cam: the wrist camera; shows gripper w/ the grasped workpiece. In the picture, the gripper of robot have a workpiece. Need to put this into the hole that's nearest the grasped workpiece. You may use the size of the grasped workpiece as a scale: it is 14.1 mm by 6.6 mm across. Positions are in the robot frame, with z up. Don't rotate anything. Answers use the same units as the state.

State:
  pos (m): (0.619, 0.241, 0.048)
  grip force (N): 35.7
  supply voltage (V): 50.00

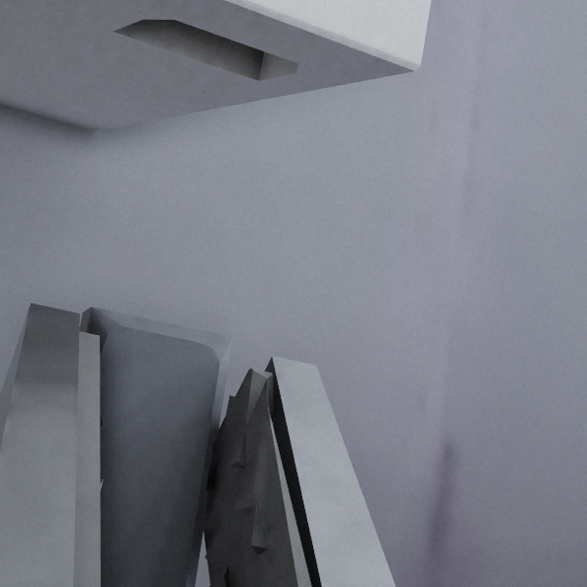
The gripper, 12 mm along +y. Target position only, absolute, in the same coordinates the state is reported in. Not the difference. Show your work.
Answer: Now at (0.619, 0.241, 0.048)
Move by (0.000, 0.012, 0.000)
x: 0.619 + 0.000 = 0.619
y: 0.241 + 0.012 = 0.253
z: 0.048 + 0.000 = 0.048
Answer: (0.619, 0.253, 0.048)
